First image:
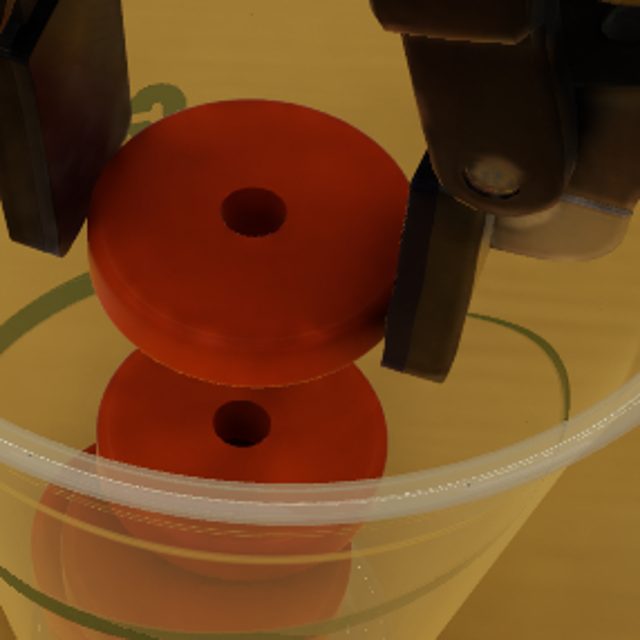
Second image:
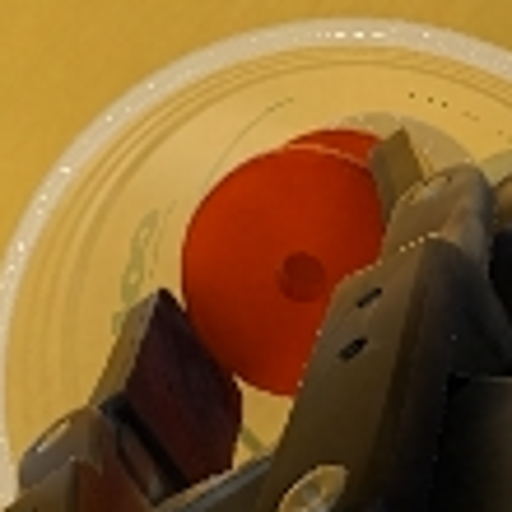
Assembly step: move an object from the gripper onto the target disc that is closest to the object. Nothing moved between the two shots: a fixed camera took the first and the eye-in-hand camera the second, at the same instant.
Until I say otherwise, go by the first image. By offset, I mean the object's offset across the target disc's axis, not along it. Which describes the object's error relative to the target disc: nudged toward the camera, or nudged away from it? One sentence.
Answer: It's nudged away from the camera.

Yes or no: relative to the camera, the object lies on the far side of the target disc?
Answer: Yes

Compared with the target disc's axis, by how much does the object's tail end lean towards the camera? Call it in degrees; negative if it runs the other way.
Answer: 1
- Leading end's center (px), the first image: (249, 262)
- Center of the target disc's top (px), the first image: (241, 422)
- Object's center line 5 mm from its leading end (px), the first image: (251, 235)
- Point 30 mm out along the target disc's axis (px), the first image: (257, 275)
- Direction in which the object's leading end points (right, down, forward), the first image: [0.06, 0.60, 0.80]
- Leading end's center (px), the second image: (306, 263)
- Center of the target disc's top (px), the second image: (338, 235)
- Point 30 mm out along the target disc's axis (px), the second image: (325, 273)
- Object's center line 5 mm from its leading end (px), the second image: (303, 270)
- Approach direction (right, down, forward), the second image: [0.16, 0.01, 0.99]
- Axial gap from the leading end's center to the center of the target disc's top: 28.4 mm
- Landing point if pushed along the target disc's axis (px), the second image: (320, 228)
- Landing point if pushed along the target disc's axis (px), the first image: (235, 402)

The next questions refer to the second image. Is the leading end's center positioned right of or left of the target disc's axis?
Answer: Left

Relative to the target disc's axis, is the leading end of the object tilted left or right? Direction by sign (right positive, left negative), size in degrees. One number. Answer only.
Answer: 0

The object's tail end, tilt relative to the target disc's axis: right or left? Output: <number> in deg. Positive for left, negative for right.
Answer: 0
